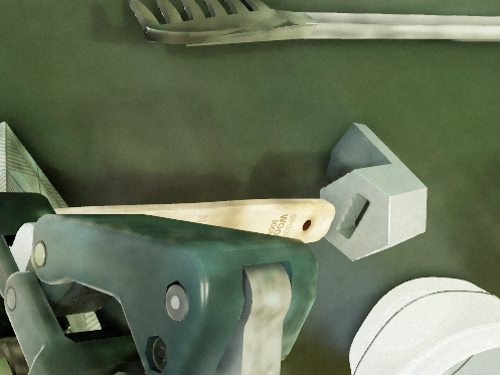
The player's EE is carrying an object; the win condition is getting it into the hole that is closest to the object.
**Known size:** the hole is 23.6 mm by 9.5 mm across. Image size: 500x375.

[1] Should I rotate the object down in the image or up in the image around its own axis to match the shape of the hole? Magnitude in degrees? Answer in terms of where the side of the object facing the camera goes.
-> Down, 8 degrees

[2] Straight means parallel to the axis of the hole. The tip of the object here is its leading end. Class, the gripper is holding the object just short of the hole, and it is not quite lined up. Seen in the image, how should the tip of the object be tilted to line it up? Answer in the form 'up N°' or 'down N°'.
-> up 6°

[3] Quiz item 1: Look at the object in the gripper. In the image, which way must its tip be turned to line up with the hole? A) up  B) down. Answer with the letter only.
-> A

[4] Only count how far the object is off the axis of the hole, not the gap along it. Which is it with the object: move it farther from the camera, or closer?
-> Move it closer to the camera, 13 mm.

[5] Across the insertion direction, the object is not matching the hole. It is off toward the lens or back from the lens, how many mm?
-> Back from the lens, 13 mm.
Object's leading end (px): [327, 219]
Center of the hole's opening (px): [352, 216]
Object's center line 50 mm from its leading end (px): [261, 224]
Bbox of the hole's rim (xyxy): [335, 190, 371, 240]
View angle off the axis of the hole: 33 degrees
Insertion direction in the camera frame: [0.68, -0.12, 0.72]
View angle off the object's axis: 35 degrees
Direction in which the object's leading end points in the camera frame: [0.69, -0.02, 0.72]
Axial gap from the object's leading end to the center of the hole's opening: 2 mm
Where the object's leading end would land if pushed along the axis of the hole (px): [329, 218]
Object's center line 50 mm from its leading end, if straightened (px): [262, 236]
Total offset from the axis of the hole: 13 mm
